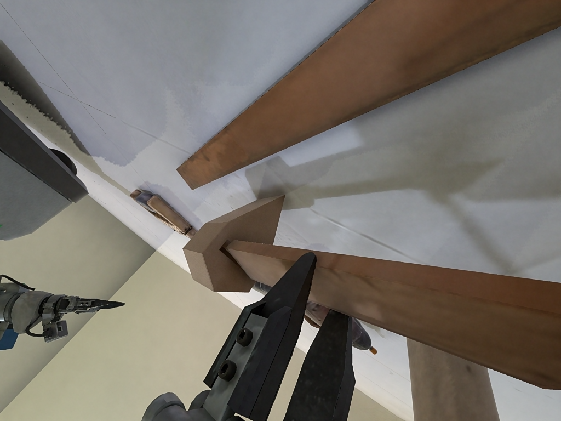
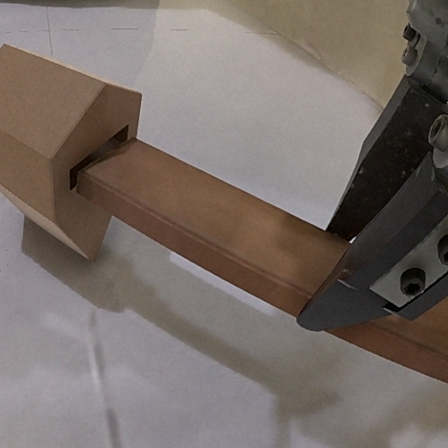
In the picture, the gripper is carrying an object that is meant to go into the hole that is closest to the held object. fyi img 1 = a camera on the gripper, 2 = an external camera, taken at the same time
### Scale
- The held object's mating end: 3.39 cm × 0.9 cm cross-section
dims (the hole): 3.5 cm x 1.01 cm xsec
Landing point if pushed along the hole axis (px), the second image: (98, 158)
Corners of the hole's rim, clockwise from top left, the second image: (69, 169), (129, 123), (126, 143), (69, 191)
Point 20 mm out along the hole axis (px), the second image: (148, 179)
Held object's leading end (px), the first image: (242, 259)
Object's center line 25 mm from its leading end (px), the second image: (164, 193)

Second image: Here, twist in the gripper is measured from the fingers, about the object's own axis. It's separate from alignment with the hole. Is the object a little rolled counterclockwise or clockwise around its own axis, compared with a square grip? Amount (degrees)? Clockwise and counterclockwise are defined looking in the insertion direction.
9 degrees clockwise
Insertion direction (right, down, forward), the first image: [-0.61, 0.06, 0.79]
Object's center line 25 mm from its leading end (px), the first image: (259, 264)

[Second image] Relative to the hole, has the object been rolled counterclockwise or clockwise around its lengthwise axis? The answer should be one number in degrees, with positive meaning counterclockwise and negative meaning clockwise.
-9
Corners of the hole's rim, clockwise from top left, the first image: (227, 239), (256, 265), (249, 276), (218, 249)
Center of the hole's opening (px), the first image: (238, 258)
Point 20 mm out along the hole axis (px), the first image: (251, 261)
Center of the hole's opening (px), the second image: (101, 155)
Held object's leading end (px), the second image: (104, 161)
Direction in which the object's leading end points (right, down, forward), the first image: [-0.63, 0.04, 0.78]

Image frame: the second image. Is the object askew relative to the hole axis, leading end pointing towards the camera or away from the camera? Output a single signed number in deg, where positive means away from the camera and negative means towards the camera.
1

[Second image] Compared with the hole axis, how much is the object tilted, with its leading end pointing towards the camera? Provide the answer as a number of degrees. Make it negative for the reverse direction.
-1

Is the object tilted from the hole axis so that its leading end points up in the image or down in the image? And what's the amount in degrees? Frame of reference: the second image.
1 degree up

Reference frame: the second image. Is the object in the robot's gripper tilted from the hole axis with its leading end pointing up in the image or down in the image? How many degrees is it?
1 degree up
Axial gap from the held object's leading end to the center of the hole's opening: 0.0028 m
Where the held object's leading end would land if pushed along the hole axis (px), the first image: (240, 259)
